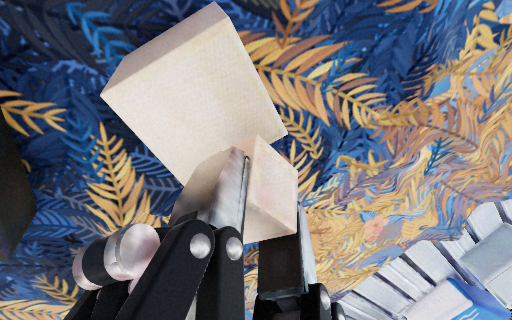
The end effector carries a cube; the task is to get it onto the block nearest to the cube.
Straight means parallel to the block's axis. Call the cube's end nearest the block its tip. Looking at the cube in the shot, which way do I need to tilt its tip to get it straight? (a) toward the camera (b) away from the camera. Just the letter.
b

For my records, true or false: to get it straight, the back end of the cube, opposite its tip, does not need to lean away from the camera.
True

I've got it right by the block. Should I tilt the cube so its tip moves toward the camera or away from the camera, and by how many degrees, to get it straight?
Tip away from the camera, 15.8°

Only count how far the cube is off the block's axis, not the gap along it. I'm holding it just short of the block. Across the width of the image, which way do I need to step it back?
To the left.

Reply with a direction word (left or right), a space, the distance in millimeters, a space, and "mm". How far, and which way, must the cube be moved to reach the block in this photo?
left 15.0 mm

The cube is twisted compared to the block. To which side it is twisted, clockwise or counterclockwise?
Counterclockwise

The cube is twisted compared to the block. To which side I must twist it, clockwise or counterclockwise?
Clockwise

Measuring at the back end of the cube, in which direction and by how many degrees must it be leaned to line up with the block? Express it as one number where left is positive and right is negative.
-20.6°

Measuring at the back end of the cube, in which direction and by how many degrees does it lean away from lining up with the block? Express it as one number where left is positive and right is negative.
+20.6°

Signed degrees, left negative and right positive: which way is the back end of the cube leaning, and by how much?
-20.6°

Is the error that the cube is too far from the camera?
Yes

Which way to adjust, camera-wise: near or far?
Near.

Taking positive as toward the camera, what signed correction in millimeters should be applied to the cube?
+20.5 mm
